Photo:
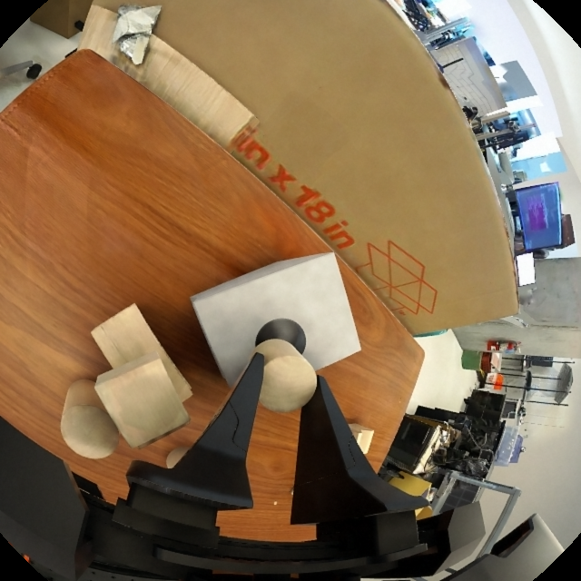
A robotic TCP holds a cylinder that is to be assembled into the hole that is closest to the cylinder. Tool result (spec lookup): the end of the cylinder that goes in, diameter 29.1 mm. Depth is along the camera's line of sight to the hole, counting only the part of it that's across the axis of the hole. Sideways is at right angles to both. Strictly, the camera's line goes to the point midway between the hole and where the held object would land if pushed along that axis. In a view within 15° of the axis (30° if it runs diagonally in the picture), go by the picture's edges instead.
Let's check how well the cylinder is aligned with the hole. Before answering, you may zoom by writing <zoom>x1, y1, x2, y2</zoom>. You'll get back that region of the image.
<zoom>230, 260, 380, 410</zoom>
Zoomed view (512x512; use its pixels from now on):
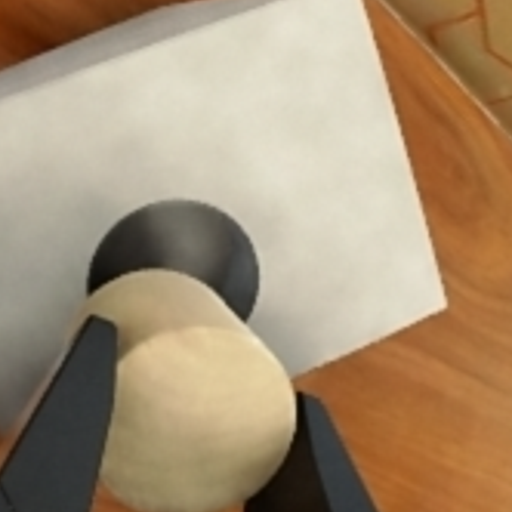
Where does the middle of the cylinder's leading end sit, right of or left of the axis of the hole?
left
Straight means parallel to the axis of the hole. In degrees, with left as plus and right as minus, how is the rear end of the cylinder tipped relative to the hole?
-2°
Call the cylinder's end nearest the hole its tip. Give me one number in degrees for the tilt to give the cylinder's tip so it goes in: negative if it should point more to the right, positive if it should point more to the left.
-2°
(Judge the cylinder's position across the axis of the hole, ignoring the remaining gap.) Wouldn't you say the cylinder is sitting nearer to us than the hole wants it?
No
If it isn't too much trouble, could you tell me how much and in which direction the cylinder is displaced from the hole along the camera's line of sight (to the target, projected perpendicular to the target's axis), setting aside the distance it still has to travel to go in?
5.3 mm away from the camera
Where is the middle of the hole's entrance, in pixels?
x=175, y=284
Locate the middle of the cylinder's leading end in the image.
x=151, y=353
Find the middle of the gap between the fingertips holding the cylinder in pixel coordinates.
x=184, y=373
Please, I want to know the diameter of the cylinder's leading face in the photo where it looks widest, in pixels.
175 px
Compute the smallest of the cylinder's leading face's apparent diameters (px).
160 px
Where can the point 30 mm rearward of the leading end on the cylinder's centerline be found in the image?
x=196, y=427
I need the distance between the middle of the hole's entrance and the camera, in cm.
15.3 cm
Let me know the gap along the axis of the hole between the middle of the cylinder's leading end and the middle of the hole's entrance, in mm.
8.1 mm
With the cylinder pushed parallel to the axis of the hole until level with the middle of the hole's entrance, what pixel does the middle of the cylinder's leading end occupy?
x=142, y=336
